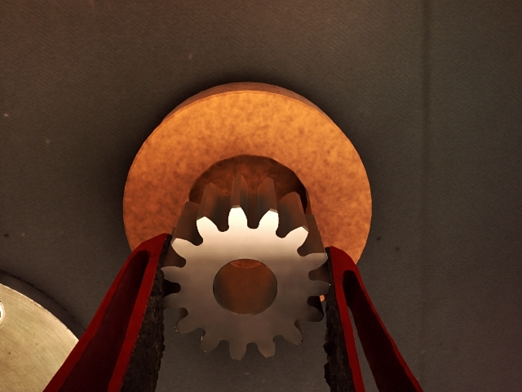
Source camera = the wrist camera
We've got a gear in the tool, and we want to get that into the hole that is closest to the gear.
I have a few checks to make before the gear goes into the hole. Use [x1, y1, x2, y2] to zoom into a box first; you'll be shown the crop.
[120, 122, 390, 392]
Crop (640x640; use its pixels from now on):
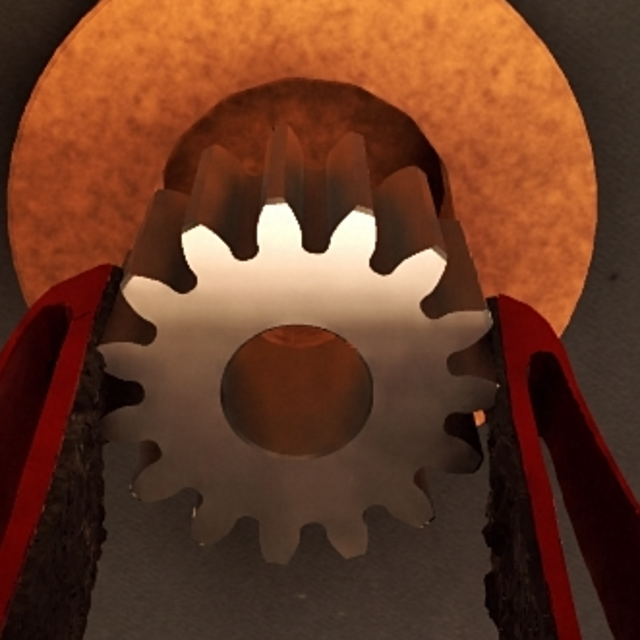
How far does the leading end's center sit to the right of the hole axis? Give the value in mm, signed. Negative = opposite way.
-1
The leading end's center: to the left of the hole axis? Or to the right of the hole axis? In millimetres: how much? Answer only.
Left, 1 mm
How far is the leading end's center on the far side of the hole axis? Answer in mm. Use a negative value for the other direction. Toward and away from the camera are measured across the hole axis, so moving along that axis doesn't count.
-3
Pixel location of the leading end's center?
(299, 290)
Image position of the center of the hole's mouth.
(304, 225)
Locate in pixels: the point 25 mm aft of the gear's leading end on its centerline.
(297, 392)
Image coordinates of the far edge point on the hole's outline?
(306, 363)
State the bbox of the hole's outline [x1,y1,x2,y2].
[153, 77, 456, 361]
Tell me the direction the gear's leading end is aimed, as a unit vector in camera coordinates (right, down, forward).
[-0.02, -0.33, 0.94]
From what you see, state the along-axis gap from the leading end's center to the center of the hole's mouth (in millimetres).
32 mm
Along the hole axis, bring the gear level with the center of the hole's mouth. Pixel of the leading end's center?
(298, 203)
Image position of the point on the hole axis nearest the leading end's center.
(306, 315)
